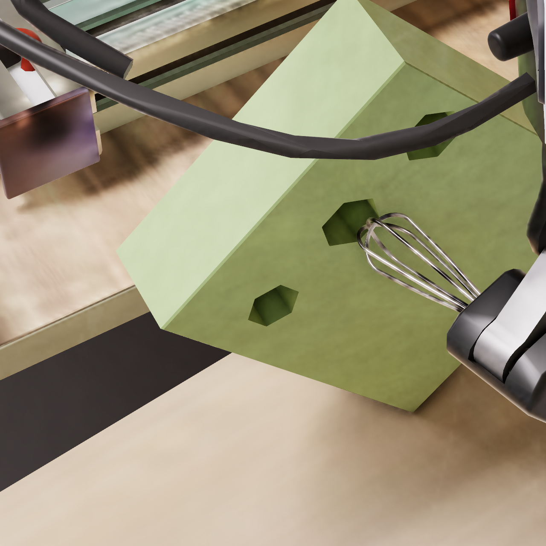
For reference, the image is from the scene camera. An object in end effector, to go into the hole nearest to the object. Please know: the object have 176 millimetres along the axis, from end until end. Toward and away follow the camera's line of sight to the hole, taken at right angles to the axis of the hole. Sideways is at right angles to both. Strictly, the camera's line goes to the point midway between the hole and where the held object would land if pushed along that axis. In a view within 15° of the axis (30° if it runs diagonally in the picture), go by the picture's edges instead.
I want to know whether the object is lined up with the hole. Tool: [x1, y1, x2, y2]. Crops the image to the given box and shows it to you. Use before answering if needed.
[260, 100, 510, 350]
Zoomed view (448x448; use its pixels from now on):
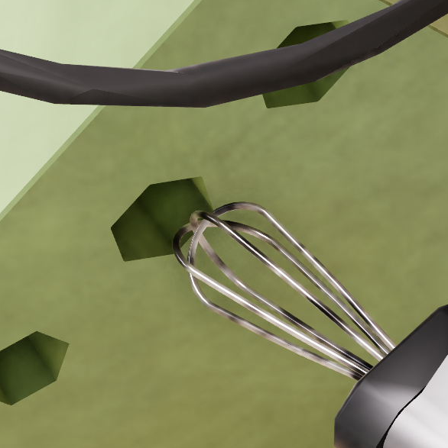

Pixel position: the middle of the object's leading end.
(189, 224)

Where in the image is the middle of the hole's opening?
(162, 219)

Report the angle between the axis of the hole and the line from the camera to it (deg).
53

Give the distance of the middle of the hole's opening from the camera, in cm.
59.5 cm

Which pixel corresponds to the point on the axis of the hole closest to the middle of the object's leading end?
(176, 239)

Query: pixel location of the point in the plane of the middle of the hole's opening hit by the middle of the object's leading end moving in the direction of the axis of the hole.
(176, 204)

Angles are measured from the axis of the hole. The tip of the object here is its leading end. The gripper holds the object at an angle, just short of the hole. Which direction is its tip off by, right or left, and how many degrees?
Left, 15 degrees

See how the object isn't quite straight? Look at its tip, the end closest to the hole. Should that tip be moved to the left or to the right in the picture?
Right

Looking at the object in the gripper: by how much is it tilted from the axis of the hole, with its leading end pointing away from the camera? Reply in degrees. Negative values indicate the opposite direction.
+1

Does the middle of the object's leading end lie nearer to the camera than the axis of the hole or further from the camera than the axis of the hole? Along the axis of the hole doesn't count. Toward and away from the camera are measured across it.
Nearer

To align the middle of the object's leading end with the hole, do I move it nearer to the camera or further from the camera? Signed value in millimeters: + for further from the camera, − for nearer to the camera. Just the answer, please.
+1.4
